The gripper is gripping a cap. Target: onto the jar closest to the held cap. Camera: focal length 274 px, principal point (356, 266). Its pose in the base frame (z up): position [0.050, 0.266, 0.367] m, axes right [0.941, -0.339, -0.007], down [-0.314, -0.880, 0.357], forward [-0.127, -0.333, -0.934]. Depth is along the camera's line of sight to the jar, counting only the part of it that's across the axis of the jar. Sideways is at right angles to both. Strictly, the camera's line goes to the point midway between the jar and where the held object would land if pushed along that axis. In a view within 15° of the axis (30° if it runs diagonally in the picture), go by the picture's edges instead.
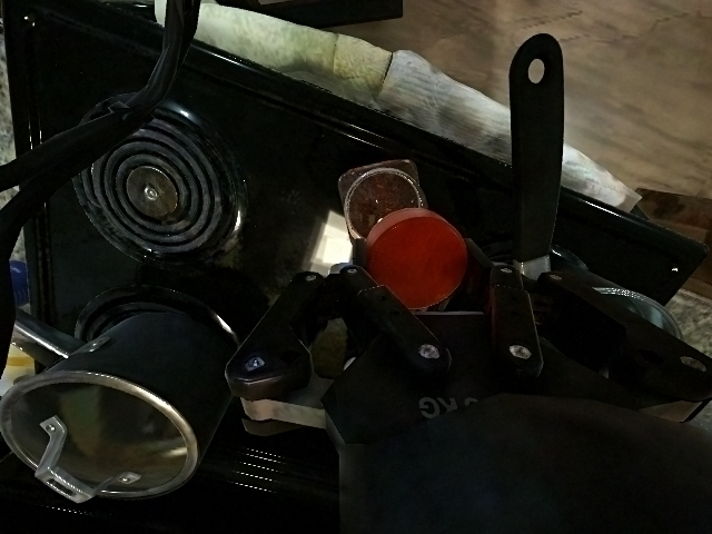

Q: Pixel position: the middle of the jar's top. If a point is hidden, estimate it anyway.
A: (386, 215)
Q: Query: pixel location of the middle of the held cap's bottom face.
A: (409, 253)
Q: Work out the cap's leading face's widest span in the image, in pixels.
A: 94 px
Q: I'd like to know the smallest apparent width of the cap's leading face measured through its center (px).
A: 82 px
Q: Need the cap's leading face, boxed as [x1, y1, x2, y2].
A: [363, 208, 455, 292]
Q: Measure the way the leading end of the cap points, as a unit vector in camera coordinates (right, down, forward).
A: [-0.04, -0.42, 0.91]
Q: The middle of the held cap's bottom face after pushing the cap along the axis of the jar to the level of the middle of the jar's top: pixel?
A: (407, 249)
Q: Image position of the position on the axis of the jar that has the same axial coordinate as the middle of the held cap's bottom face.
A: (388, 217)
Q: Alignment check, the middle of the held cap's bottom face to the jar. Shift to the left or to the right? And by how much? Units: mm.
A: left, 1 mm
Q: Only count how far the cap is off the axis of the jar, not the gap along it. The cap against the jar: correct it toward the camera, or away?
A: toward the camera
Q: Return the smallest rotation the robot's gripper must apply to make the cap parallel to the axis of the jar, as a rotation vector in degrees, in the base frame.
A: [-4, -1, 0]
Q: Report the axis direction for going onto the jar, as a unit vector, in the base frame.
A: [0.00, 0.00, -1.00]
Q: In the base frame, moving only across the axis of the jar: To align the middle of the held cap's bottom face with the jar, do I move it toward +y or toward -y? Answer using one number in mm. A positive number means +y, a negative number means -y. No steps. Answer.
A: 25
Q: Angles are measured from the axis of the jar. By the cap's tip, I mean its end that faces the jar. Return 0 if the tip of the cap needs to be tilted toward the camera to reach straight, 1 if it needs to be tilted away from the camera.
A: 1
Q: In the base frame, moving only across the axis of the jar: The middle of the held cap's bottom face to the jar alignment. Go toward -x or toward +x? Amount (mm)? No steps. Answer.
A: -x, 6 mm
